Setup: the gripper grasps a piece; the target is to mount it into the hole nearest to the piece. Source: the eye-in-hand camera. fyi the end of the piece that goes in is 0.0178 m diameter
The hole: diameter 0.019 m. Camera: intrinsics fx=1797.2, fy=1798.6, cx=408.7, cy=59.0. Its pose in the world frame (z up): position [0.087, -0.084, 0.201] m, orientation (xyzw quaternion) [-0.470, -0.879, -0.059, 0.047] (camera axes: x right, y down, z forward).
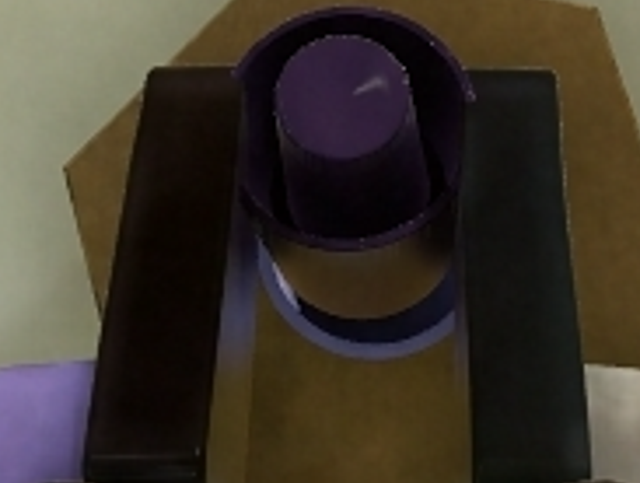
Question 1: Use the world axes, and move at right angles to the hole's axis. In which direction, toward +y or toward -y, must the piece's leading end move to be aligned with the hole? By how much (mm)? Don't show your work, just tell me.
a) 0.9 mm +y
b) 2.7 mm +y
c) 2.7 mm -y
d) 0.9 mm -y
d
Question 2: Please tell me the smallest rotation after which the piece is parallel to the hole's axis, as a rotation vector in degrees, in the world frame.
[-4, 7, 2]
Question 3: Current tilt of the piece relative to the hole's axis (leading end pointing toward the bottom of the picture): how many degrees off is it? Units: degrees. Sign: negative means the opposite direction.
8
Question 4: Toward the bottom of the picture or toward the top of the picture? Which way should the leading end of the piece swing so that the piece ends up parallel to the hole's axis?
up
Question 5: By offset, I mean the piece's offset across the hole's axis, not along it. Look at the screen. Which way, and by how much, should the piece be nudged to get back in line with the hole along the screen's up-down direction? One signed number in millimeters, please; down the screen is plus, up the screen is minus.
-1.8 mm
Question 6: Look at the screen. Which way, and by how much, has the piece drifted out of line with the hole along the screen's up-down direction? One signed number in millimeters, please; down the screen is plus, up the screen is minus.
+1.8 mm
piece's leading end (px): (364, 227)
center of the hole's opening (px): (375, 238)
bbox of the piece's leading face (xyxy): [268, 137, 461, 321]
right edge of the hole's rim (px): (481, 237)
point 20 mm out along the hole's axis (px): (358, 192)
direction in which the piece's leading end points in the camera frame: [0.03, 0.40, 0.92]
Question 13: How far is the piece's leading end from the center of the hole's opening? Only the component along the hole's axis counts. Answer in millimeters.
Can't tell exactly when looking along the axis: about 10 to 27 mm. A look from the side would help.
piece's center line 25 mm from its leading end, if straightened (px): (338, 160)
